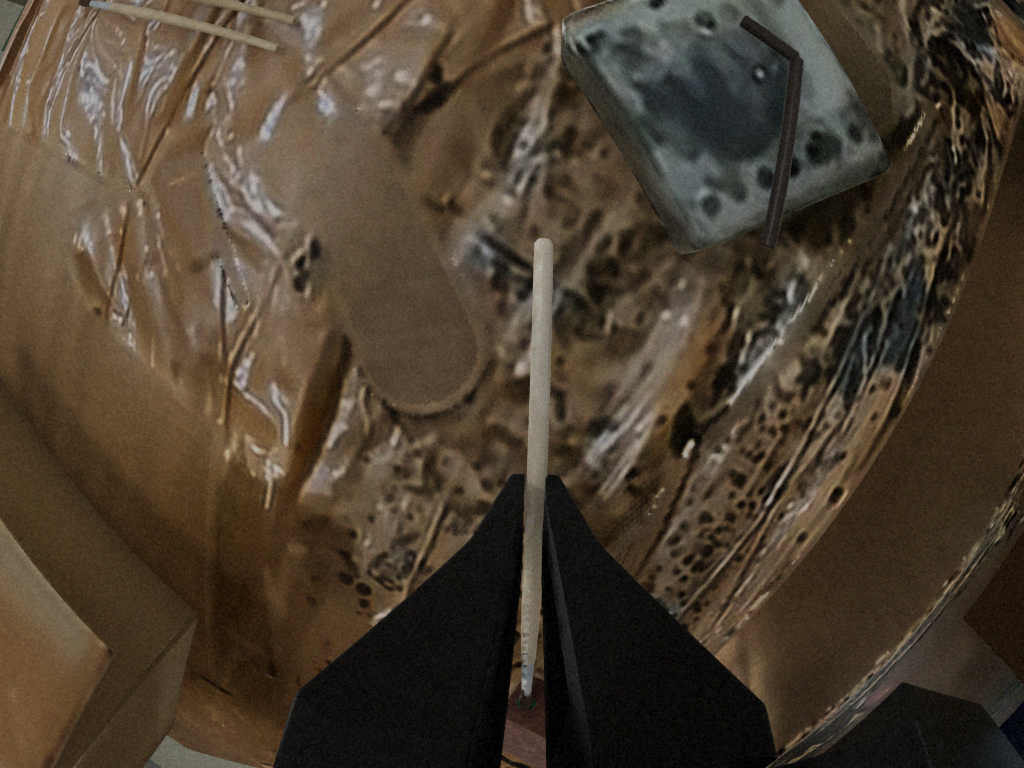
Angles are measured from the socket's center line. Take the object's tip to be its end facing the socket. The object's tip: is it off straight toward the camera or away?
Away, by 1.8°.

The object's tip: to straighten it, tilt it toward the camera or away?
Toward, by 1.8°.

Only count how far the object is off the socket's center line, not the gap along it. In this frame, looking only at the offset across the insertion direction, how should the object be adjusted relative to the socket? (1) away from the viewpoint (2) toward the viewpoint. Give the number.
1

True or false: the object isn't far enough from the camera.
True
